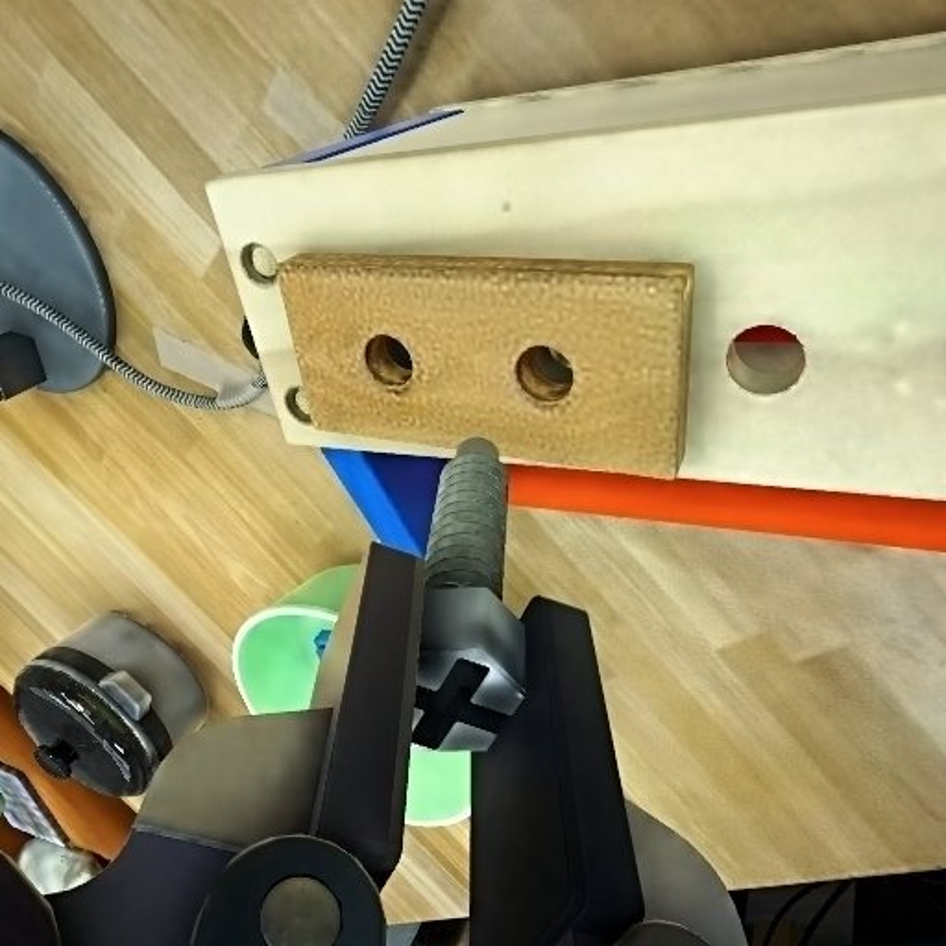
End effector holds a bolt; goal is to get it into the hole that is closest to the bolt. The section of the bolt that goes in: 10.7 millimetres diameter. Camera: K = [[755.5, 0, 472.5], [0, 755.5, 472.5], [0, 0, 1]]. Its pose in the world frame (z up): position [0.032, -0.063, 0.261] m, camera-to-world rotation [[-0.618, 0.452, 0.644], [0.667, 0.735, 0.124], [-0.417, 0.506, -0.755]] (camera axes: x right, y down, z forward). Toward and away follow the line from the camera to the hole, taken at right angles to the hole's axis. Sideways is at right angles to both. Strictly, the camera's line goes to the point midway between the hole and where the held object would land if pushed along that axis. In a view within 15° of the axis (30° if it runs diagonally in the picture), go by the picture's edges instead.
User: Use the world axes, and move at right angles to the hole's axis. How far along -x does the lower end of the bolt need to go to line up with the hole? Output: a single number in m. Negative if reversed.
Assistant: -0.0005
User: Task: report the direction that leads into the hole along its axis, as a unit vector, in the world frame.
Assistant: [0.00, 0.00, -1.00]
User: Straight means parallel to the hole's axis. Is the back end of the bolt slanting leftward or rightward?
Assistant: It slants rightward.
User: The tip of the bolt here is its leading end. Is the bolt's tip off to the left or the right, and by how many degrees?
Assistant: The left, 18°
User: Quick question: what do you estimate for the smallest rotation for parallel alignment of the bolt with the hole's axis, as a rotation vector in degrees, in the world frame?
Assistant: [16, 13, 0]
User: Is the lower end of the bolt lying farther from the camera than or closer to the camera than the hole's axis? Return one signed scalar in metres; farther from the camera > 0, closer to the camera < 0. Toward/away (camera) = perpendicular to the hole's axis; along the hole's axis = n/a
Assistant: -0.0005
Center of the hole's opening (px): (543, 375)
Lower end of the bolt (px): (477, 454)
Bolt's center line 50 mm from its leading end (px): (448, 697)
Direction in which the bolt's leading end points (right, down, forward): [0.07, -0.57, 0.82]
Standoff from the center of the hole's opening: 0.0330 m
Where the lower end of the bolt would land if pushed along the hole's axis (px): (545, 373)
